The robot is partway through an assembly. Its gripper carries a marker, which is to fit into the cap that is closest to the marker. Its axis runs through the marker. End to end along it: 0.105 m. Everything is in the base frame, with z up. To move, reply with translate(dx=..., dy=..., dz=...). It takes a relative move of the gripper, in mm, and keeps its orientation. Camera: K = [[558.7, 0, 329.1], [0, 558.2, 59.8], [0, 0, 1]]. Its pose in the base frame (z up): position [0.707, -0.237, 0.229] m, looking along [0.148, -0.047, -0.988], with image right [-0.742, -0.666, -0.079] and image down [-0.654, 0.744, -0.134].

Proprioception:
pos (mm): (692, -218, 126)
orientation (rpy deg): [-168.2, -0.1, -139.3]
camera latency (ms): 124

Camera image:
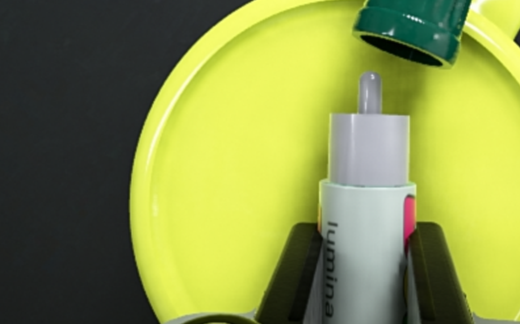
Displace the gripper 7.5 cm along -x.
translate(dx=-75, dy=0, dz=0)
